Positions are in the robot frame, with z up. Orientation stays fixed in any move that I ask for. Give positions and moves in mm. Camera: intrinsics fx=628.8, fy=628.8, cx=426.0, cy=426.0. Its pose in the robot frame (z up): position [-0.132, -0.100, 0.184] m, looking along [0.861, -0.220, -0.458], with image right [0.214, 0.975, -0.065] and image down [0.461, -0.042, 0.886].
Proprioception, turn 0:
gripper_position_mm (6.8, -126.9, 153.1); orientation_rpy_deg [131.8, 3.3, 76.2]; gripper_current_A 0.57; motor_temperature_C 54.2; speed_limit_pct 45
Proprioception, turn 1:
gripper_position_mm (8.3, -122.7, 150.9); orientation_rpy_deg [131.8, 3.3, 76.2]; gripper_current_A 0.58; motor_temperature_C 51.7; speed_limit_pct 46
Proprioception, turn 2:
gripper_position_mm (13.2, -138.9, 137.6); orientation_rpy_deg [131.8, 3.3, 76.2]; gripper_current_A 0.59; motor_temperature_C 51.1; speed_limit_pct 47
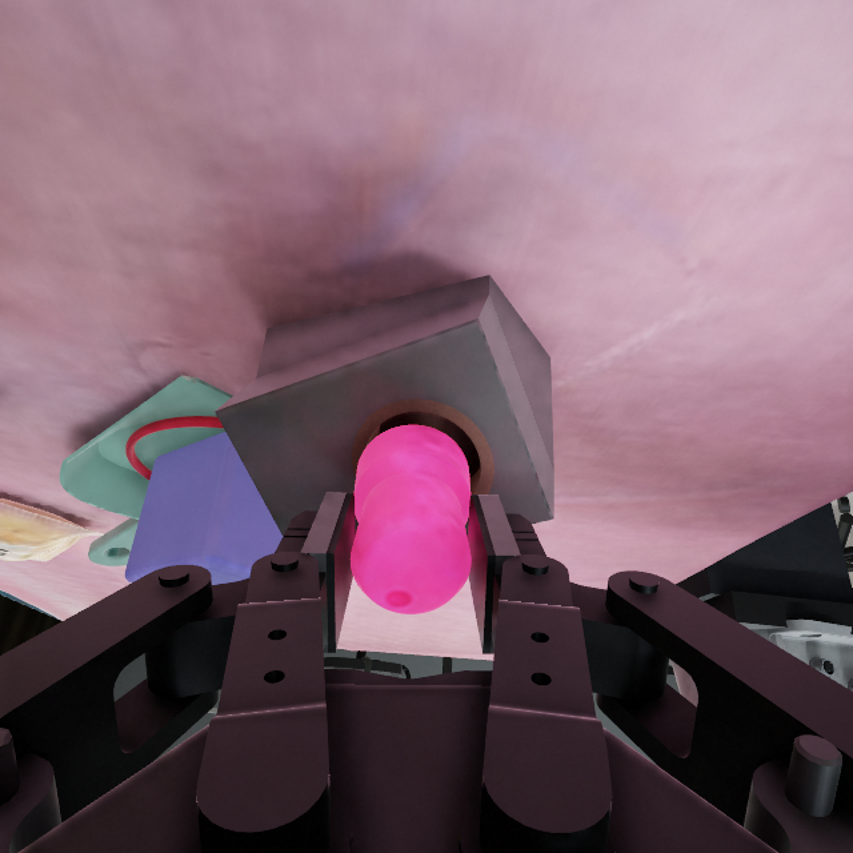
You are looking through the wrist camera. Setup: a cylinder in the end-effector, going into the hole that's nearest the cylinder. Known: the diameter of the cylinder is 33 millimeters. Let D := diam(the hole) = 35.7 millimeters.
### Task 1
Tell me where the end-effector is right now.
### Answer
(13.2, -138.9, 137.6)
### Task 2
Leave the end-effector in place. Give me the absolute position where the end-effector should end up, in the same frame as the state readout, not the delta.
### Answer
(13.2, -138.9, 137.6)
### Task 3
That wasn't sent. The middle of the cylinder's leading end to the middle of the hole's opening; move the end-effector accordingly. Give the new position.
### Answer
(15.8, -137.1, 134.4)
